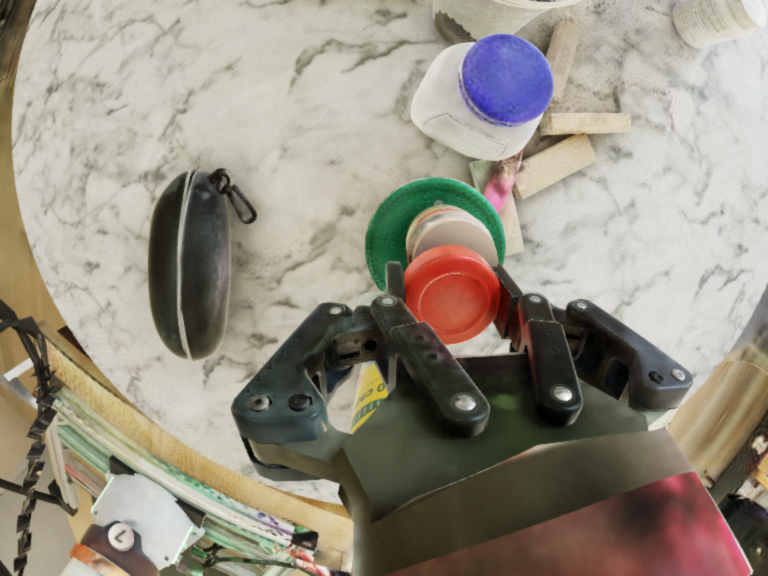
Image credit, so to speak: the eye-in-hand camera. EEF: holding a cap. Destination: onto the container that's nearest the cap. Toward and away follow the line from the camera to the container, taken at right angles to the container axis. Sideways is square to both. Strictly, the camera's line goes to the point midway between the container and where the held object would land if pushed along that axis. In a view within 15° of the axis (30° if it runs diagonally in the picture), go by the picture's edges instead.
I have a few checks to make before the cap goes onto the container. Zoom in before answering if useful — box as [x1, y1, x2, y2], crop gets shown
[340, 150, 590, 400]
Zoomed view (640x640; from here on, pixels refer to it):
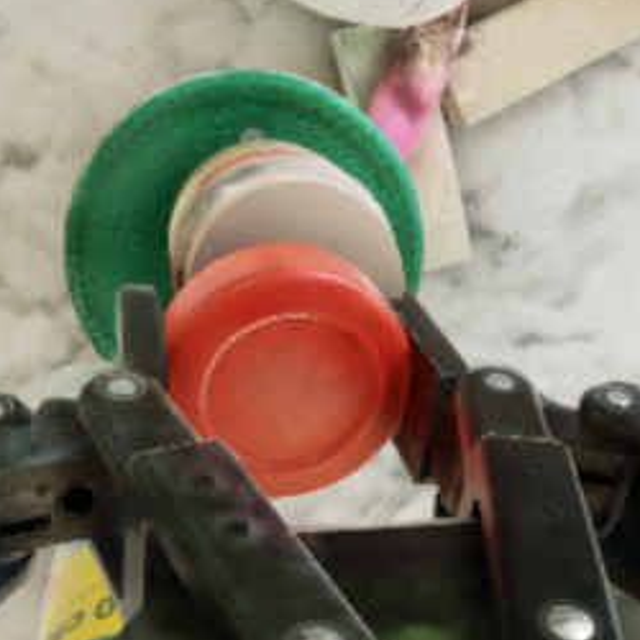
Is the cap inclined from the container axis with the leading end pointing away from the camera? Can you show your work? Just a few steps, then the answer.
If it were straight, the cap would be seen about 20° from end-on
It's seen about 29° from end-on
Its tail end leans 29 - 20 = 9° away from the camera, so its leading end points toward the camera
So: no
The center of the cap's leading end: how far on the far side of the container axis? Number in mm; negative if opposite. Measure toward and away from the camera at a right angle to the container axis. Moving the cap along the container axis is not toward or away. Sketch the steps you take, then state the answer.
Leading end at [274, 358], container at [298, 290]
Gap along the axis ≈ 4.1 mm
Pushed straight on, it lands at [272, 351]
Its miss has a component of 42.4 px away from the camera
Scale that way ≈ 5.26 px/mm
Offset = 42.4 / 5.26 = 8.1 mm
So: +8.1
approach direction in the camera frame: [0.04, -0.31, 0.95]
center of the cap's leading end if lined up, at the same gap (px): [301, 295]
